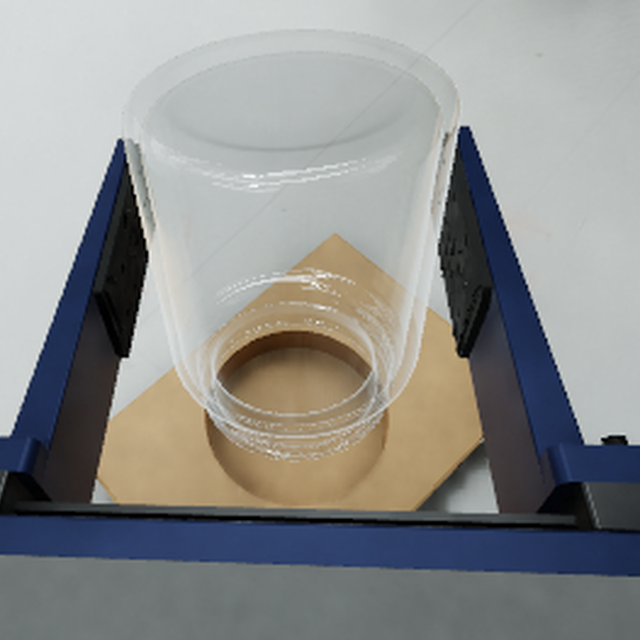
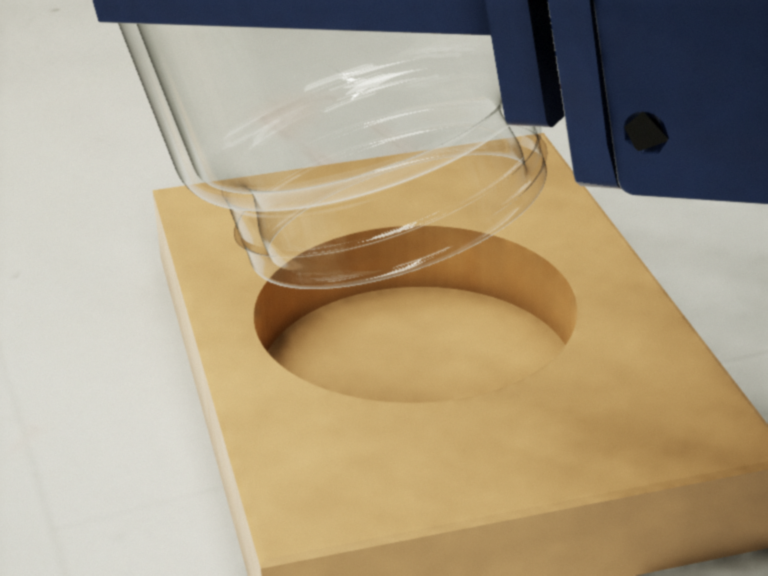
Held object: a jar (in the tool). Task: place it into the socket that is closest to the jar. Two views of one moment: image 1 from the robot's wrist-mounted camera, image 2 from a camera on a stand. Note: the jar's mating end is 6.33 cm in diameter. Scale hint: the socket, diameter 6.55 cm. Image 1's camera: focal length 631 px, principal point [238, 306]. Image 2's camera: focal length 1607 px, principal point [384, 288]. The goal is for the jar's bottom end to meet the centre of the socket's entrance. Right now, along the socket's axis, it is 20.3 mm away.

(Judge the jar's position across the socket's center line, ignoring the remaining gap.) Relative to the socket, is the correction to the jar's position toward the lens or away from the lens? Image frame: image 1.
Toward the lens

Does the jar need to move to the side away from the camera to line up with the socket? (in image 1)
No

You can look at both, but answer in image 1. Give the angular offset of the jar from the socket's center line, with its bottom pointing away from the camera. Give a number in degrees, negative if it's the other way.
-18.1

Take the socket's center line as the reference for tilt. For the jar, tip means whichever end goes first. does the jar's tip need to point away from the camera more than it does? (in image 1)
yes

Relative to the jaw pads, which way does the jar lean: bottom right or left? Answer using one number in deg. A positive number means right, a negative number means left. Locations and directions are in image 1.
-0.3

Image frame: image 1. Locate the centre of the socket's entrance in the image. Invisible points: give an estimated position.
[295, 412]

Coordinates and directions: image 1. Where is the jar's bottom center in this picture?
[294, 383]

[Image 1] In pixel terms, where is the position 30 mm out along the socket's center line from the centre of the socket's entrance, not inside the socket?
[295, 380]

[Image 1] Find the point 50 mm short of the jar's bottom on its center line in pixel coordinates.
[291, 268]

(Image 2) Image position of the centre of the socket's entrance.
[415, 306]

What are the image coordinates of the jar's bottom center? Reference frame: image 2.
[399, 217]

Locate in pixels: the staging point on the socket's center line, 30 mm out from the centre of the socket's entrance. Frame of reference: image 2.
[412, 176]

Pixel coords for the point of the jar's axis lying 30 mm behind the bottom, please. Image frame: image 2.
[352, 76]

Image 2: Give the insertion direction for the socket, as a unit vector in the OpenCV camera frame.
[0.03, 0.84, 0.53]

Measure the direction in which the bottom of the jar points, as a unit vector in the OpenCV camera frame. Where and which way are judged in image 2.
[0.30, 0.88, 0.38]

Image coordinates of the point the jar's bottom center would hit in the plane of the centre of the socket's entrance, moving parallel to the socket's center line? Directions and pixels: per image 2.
[401, 303]

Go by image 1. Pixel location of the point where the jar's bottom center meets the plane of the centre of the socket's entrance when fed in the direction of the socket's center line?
[294, 404]

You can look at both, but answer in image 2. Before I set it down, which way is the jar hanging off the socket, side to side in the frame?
Left

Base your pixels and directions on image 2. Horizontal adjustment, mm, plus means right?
2.7 mm
